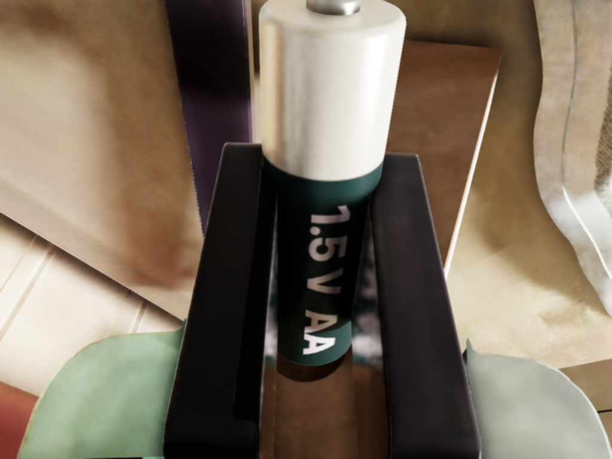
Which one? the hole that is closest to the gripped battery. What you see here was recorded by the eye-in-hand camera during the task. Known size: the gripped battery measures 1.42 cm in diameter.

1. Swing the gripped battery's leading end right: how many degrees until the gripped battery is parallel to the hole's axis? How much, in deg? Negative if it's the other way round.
8.9
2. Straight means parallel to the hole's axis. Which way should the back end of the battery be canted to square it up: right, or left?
It should be canted left.
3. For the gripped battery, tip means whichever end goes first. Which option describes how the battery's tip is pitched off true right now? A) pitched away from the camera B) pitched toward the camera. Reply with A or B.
B
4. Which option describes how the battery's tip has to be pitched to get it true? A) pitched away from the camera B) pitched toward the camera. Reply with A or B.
A
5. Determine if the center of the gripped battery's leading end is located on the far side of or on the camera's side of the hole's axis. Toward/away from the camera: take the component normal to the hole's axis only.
Camera's side
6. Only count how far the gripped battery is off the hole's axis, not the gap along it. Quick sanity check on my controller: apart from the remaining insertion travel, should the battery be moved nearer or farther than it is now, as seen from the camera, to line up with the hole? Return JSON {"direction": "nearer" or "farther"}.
{"direction": "farther"}
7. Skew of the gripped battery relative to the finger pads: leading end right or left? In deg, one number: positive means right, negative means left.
0.1
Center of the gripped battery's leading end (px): [310, 332]
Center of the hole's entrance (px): [306, 342]
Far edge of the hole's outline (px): [300, 308]
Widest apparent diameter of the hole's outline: 82 px
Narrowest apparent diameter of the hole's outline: 74 px
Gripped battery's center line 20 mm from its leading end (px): [316, 238]
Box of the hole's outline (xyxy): [266, 307, 348, 381]
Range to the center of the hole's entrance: 9.1 cm
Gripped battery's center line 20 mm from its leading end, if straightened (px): [296, 254]
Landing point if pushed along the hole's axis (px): [316, 367]
